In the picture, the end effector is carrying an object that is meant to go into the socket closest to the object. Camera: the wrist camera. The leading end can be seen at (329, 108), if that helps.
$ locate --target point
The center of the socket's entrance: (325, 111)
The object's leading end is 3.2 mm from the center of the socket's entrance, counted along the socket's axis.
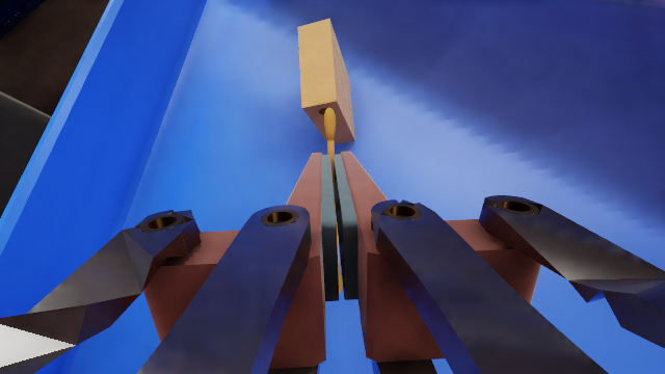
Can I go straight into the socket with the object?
No. Swing the object's tail end 15° toward the viewer, pivoting on its leading end. Move the object 2 mm to the left and 9 mm away from the viewer. Then slide it straight in.
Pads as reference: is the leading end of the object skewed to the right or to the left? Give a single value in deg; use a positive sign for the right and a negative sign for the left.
0
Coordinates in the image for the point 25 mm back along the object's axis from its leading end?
(331, 169)
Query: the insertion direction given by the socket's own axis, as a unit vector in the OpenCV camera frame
[-0.07, -0.97, 0.23]
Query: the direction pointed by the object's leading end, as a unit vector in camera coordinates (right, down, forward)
[-0.04, -1.00, -0.04]
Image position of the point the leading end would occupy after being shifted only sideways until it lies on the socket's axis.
(326, 118)
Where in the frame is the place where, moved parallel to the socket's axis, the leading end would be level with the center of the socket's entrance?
(328, 100)
